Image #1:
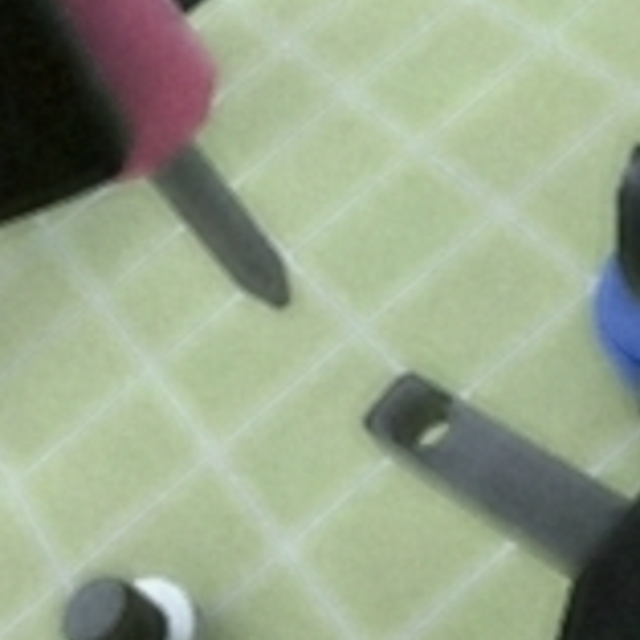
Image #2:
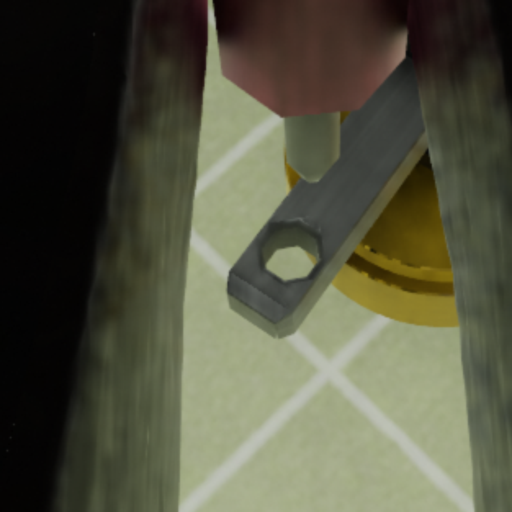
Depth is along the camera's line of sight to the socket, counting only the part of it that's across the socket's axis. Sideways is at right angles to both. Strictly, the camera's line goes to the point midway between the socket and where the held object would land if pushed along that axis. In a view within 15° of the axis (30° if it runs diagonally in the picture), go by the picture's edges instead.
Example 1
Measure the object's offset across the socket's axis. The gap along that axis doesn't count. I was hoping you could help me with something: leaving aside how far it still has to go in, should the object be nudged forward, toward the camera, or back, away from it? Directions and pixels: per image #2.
back

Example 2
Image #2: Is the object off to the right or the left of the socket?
It's off to the right.

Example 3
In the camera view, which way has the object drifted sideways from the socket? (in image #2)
To the right
